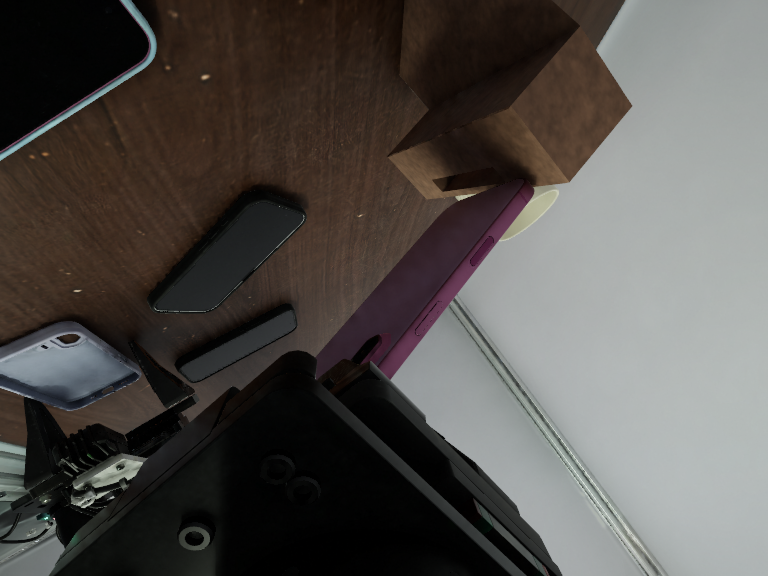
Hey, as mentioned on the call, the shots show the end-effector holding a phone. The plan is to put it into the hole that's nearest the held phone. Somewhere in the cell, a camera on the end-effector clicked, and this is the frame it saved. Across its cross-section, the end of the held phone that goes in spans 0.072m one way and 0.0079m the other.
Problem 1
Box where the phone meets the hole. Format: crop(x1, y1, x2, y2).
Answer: crop(260, 50, 670, 460)
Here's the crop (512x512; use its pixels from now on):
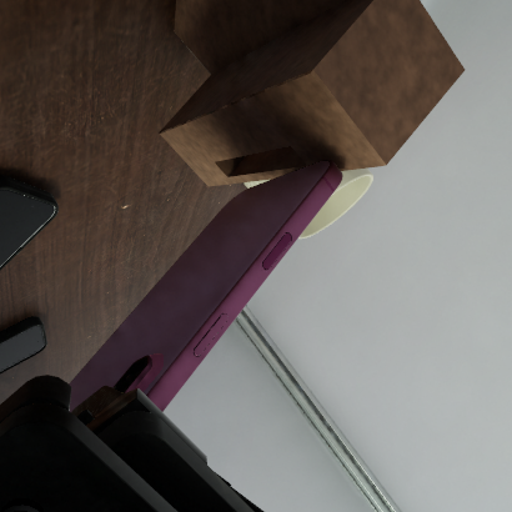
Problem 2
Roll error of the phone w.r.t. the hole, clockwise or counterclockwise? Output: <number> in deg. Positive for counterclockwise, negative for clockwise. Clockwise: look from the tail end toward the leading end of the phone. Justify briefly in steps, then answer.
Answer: Across its leading end, its midline runs from (282, 174) to (293, 187)
Matched to the hole, that would run from (282, 174) to (292, 187)
So it's rolled about 2° counterclockwise
Final answer: 2
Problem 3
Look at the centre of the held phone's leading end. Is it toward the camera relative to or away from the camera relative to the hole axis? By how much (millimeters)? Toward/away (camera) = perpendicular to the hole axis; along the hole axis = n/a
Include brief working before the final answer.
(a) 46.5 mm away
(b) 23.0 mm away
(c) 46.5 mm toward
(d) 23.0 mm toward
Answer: Leading end at (287, 180), hole at (255, 163)
Gap along the axis ≈ 6.1 mm
Pushed straight in, it lands at (296, 170)
Its miss has a component of 21.4 px toward the camera
Scale that way ≈ 0.93 px/mm
Offset = 21.4 / 0.93 = 23.0 mm
Final answer: d
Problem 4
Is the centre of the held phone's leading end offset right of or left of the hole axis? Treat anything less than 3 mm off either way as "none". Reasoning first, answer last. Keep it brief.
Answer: Leading end at (287, 180), hole at (255, 163)
Gap along the axis ≈ 6.1 mm
Pushed straight in, it lands at (296, 170)
Its miss has a component of 35.9 px right
Scale that way ≈ 2.17 px/mm
Offset = 35.9 / 2.17 = 16.5 mm
Final answer: right
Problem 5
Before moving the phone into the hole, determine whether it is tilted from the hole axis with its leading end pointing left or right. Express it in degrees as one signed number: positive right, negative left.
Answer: 0
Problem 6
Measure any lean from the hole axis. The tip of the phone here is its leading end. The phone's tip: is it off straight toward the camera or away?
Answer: Away, by 14°.
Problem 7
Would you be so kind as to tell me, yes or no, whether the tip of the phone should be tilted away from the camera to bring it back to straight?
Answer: No
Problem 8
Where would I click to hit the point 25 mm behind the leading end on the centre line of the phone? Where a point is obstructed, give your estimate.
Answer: (256, 218)
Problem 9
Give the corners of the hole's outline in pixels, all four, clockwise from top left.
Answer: (214, 162), (291, 146), (307, 165), (227, 177)
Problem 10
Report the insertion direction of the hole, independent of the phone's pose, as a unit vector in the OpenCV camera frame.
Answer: [0.65, -0.75, 0.12]
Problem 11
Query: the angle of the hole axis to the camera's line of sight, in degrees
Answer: 67
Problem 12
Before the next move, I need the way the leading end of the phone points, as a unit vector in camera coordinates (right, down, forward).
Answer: [0.61, -0.71, 0.36]
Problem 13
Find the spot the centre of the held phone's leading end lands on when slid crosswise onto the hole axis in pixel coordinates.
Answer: (247, 172)
